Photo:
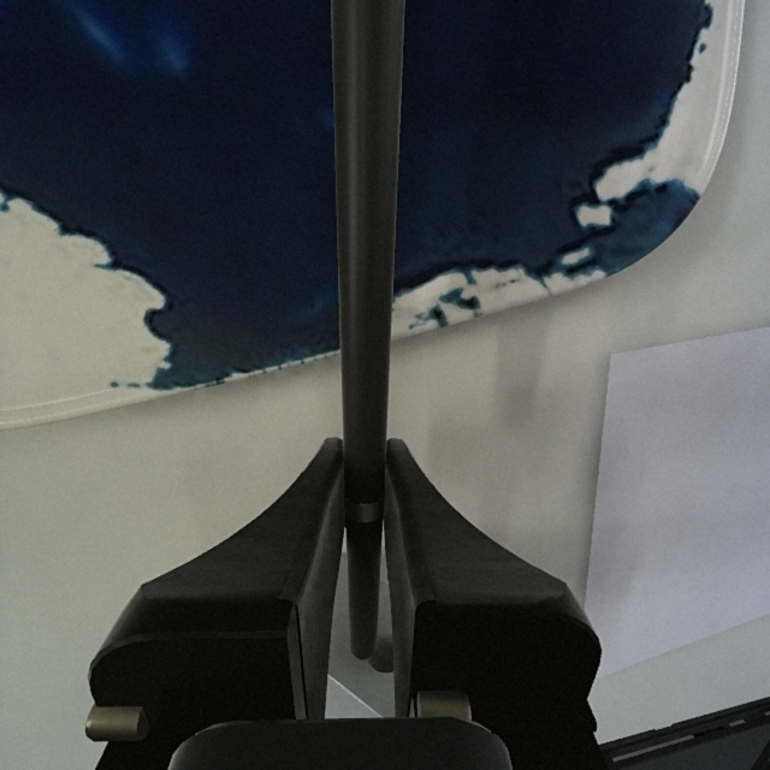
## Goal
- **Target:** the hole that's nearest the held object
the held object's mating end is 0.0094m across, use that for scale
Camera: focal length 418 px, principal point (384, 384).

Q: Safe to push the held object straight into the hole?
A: Not yet. Move the held object 7.1 mm right and 1.8 mm farther from the camera. Then slide it straight in.
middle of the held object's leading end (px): (363, 653)
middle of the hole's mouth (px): (385, 652)
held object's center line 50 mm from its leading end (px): (364, 525)
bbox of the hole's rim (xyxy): [366, 634, 405, 673]
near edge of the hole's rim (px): (386, 673)
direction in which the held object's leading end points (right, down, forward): [-0.02, 0.92, 0.38]
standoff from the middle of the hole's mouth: 1.9 mm
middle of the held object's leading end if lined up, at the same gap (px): (386, 648)
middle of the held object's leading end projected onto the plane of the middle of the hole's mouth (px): (363, 658)
